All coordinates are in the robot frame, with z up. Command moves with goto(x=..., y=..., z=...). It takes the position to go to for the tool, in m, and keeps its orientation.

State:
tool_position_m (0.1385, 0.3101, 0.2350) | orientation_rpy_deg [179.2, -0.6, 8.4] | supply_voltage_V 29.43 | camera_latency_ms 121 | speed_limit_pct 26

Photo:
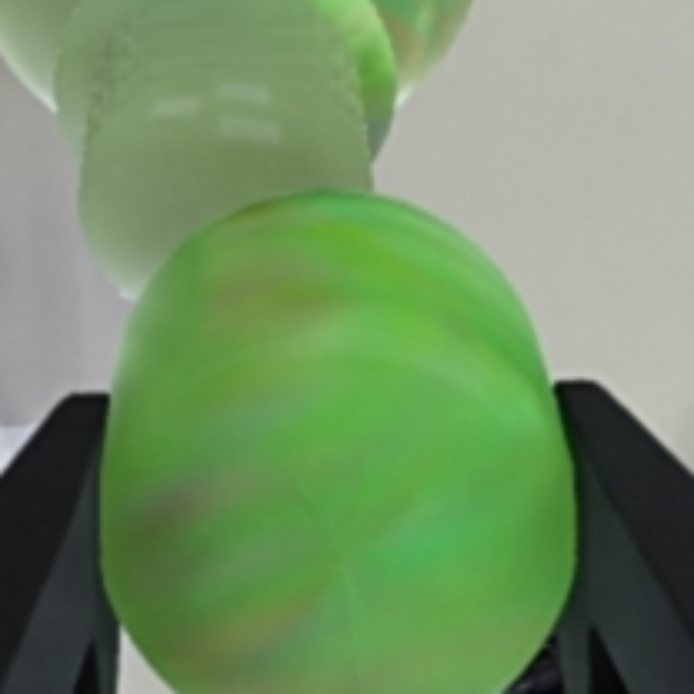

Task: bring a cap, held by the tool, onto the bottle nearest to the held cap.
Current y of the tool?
0.3101
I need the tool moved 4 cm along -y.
goto(x=0.1385, y=0.2701, z=0.2350)
